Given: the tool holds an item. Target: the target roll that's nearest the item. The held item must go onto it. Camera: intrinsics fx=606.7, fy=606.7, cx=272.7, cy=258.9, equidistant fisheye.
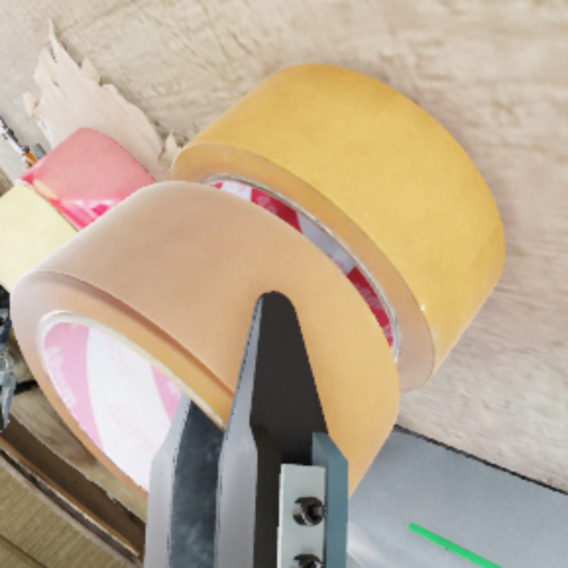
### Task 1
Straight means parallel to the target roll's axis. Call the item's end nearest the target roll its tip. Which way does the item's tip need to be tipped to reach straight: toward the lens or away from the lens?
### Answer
Toward the lens, by 17.3°.

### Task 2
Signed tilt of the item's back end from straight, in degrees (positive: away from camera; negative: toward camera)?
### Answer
-17.3°

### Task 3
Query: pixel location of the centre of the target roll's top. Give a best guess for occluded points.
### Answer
(290, 280)

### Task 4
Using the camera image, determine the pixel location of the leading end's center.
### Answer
(238, 337)

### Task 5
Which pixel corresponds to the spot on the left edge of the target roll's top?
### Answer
(169, 168)

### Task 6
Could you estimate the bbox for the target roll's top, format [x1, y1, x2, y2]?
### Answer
[170, 143, 435, 393]

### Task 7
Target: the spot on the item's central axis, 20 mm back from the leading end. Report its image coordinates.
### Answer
(197, 381)

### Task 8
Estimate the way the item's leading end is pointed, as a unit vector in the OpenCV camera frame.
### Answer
[0.54, -0.54, 0.64]

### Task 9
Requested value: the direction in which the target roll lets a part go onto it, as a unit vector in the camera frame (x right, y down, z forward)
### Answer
[0.64, -0.66, 0.38]

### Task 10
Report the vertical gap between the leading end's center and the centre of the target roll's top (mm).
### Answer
24.2 mm

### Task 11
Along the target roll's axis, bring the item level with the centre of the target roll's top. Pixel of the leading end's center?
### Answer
(290, 281)

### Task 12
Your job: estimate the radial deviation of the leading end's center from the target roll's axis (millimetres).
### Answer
0.8 mm
